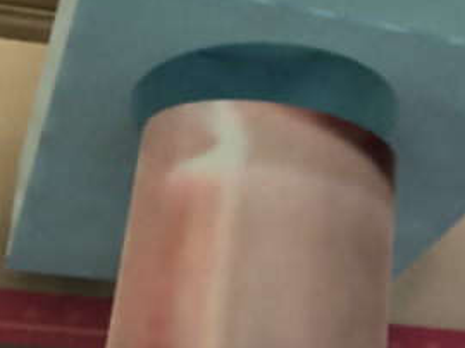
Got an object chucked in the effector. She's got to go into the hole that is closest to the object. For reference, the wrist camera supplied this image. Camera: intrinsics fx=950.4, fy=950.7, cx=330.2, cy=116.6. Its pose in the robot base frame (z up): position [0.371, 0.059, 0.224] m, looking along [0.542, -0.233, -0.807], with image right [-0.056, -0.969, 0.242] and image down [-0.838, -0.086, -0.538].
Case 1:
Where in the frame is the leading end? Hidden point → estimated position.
(271, 150)
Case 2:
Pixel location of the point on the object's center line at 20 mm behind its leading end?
(259, 261)
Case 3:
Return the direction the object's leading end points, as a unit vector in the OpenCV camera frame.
[0.07, -0.90, 0.43]
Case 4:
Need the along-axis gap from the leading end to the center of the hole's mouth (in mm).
7.8
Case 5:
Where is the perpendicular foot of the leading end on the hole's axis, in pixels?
(267, 151)
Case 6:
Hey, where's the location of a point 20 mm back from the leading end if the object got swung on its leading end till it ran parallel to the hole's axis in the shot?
(274, 256)
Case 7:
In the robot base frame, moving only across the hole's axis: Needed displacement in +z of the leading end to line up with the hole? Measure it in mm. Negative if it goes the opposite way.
-0.5
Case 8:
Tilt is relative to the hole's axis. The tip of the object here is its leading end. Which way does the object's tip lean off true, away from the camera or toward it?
Toward
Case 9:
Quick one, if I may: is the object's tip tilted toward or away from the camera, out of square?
Toward
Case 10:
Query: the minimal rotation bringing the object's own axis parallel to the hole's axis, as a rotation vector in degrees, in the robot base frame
[0, 9, 5]
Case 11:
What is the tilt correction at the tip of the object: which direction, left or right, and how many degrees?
Left, 7.1°
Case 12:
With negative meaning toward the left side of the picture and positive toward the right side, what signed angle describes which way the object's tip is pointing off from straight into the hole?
+7.1°
